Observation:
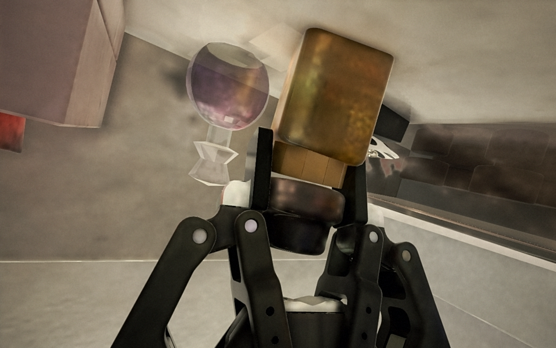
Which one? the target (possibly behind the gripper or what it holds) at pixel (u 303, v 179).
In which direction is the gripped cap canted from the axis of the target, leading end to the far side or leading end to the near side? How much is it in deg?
far side, 10°
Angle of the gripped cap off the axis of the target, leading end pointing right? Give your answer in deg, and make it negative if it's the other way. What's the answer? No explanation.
-3
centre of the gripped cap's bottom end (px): (300, 186)
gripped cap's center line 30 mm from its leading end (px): (288, 245)
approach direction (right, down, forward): [0.24, -0.97, -0.03]
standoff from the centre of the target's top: 3.9 mm
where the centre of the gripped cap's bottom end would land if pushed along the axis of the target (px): (302, 178)
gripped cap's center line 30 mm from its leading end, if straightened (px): (285, 242)
